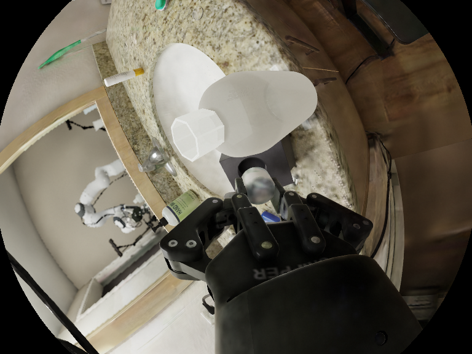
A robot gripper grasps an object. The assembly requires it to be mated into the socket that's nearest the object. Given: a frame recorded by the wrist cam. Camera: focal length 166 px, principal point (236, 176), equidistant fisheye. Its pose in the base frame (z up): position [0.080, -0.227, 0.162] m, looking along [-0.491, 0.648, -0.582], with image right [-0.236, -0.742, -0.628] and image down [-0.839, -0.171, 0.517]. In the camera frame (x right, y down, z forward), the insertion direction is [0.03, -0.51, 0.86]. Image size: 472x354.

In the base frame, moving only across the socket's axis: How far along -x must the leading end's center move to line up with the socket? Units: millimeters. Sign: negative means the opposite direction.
-1.4
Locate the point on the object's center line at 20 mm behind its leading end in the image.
(259, 190)
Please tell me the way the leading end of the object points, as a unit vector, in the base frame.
[-0.06, 0.72, -0.70]
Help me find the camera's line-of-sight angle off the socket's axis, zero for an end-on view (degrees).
29°
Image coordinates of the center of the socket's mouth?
(252, 170)
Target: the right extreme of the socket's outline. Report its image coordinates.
(266, 168)
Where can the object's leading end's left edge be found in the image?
(240, 183)
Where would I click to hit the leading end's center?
(255, 180)
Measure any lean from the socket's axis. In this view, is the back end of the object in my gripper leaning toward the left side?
No
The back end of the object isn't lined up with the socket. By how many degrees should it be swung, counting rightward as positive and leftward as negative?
-7°
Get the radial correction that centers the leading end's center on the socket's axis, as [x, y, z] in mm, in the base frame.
[1.4, 1.6, 1.3]
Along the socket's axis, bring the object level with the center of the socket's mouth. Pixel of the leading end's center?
(254, 171)
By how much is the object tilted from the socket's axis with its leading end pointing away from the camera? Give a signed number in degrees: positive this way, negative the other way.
4
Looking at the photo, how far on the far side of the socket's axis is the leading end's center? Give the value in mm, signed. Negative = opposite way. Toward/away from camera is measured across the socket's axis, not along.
1.2
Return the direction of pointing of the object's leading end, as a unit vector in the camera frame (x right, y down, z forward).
[-0.08, -0.43, 0.90]
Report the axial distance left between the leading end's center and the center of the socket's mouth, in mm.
20.4 mm
